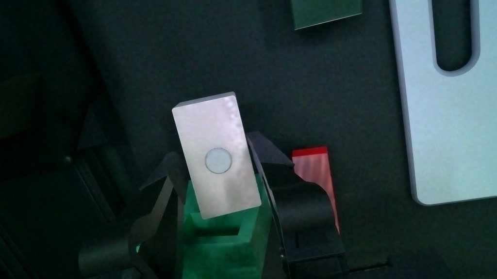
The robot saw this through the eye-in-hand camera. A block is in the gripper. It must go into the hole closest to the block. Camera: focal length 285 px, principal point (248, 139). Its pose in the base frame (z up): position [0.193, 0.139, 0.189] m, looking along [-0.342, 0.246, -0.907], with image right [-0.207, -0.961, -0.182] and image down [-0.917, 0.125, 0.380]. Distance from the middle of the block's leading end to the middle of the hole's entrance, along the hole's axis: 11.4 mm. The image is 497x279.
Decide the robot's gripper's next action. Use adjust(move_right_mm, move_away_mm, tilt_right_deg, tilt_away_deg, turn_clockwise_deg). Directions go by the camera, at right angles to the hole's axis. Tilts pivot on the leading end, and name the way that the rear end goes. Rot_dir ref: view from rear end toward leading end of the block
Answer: adjust(-15.7, 4.8, -2, -4, 16)

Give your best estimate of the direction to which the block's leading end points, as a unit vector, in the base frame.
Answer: [-1.00, -0.01, 0.07]

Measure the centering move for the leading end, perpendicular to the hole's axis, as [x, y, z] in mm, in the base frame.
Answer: [0.0, 16.2, 2.3]

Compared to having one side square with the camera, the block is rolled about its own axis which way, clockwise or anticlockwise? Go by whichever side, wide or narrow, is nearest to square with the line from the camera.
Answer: clockwise

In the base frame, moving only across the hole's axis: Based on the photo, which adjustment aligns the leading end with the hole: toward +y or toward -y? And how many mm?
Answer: +y, 16.2 mm

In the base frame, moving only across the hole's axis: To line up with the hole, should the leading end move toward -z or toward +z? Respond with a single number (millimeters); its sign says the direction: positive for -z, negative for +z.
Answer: -2.3

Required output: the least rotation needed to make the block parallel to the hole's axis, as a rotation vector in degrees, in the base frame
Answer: [0, -4, 0]
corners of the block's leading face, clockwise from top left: (205, 203), (257, 192), (261, 207), (202, 220)
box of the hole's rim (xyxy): [175, 209, 246, 237]
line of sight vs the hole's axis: 56°
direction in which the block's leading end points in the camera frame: [0.20, 0.94, 0.27]
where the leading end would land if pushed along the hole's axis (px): (235, 219)
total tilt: 4°
